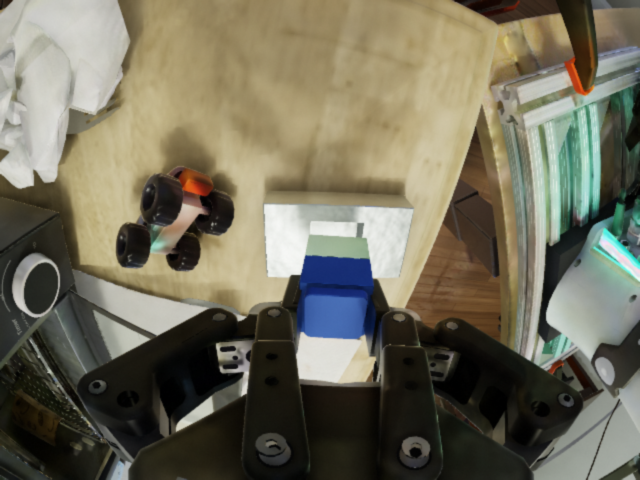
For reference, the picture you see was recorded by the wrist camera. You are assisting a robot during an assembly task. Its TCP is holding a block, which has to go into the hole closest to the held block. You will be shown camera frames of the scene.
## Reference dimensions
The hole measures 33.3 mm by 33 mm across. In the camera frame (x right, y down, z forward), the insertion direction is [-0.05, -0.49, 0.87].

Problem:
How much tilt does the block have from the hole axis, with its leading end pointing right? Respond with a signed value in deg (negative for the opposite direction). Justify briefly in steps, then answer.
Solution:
Leading end at [336, 260]
30 mm back along its center line: [336, 295]
If it were straight, that would be at [342, 294]
The difference has a component of 6.3 px left
At about 2.1 px/mm, that's 6.3 / 2.1 = 3.0 mm
Its rear end leans asin(3.0 / 30) = 6° that way, so its leading end points right
So: 6
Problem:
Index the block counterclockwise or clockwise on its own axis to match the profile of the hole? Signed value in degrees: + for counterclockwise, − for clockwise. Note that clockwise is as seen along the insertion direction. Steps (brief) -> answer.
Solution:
Across its leading end, its midline runs from [308, 258] to [363, 261]
Matched to the hole, that would run from [308, 258] to [363, 262]
So it's rolled about 1° counterclockwise
So: -1
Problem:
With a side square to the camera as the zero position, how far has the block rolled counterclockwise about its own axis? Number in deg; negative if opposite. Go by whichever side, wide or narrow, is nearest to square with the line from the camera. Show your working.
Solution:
Across its leading end, its midline runs from [308, 258] to [363, 261]
Square to the camera, that would run from [308, 260] to [364, 260]
So it's rolled about 3° clockwise
So: -3
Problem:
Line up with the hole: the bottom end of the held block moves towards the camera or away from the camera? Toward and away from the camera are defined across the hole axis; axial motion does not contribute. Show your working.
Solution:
Leading end at [336, 260], hole at [335, 245]
Gap along the axis ≈ 21.6 mm
Pushed straight in, it lands at [332, 241]
Its miss has a component of 4.5 px towards the camera
Scale that way ≈ 1.37 px/mm
Offset = 4.5 / 1.37 = 3.3 mm
So: away
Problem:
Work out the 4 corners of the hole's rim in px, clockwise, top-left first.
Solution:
[310, 221], [364, 222], [358, 267], [309, 266]
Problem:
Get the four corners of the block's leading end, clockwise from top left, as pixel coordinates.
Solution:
[308, 234], [367, 237], [360, 283], [308, 280]
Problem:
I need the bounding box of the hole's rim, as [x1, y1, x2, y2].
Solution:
[309, 221, 364, 267]
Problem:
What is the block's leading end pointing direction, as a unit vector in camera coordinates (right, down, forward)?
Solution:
[0.05, -0.50, 0.87]
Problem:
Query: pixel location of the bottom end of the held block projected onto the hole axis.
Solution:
[339, 264]
